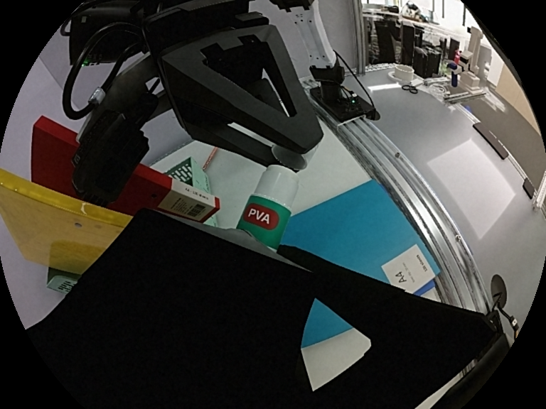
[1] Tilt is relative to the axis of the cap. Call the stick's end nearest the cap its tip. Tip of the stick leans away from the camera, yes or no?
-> No
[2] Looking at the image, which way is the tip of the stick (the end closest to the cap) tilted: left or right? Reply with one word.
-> left
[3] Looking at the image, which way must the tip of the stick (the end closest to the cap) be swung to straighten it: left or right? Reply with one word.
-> right
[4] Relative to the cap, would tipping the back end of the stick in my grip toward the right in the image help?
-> No
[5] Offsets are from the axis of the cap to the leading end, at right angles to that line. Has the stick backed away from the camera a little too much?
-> No
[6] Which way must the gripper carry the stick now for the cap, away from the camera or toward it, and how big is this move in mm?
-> Away from the camera, 2.3 mm.
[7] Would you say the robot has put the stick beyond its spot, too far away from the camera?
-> No
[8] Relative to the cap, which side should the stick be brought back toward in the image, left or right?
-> Left
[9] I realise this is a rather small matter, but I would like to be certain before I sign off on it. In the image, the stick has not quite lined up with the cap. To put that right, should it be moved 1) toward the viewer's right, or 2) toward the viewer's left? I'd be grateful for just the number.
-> 2
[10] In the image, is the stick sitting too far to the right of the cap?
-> Yes
